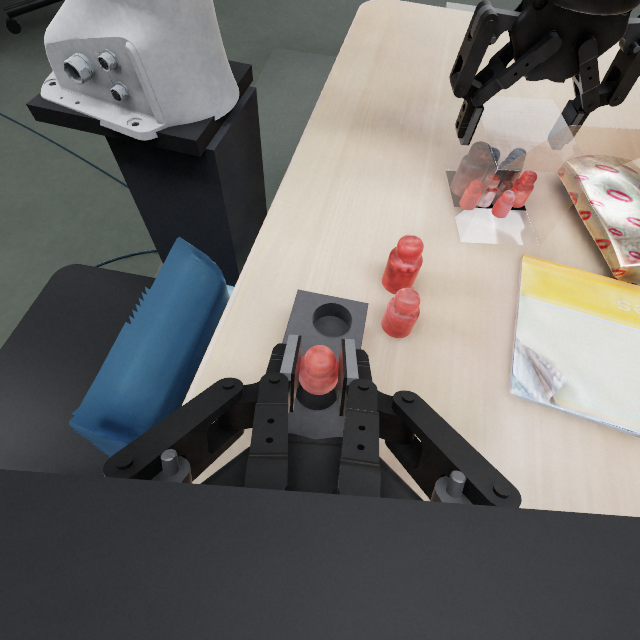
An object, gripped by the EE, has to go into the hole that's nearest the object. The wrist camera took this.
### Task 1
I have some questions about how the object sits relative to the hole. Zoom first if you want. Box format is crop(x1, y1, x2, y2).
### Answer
crop(270, 310, 390, 430)
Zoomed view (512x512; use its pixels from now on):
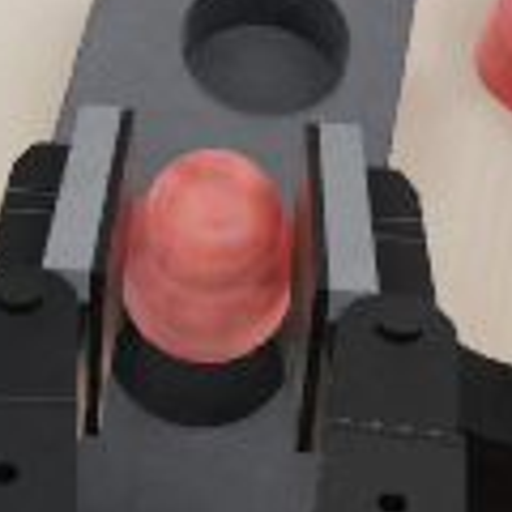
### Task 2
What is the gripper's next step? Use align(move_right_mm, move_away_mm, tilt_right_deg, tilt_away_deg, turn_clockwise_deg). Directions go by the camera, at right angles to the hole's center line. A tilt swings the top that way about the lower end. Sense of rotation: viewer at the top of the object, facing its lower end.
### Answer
align(0.0, 3.0, 0, 5, 0)
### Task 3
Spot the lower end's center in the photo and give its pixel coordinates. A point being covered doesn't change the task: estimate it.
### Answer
[206, 280]
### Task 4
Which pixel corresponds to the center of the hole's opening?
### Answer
[200, 334]
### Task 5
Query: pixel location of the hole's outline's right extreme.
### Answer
[295, 346]
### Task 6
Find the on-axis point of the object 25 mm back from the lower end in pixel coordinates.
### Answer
[212, 215]
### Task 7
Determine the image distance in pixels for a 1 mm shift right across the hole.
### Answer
6.7
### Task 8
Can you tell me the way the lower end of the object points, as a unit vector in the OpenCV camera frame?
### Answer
[-0.03, 0.44, 0.90]
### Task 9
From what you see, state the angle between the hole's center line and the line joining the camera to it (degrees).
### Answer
22 degrees
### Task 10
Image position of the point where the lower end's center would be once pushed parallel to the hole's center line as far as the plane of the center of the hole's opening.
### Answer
[197, 353]
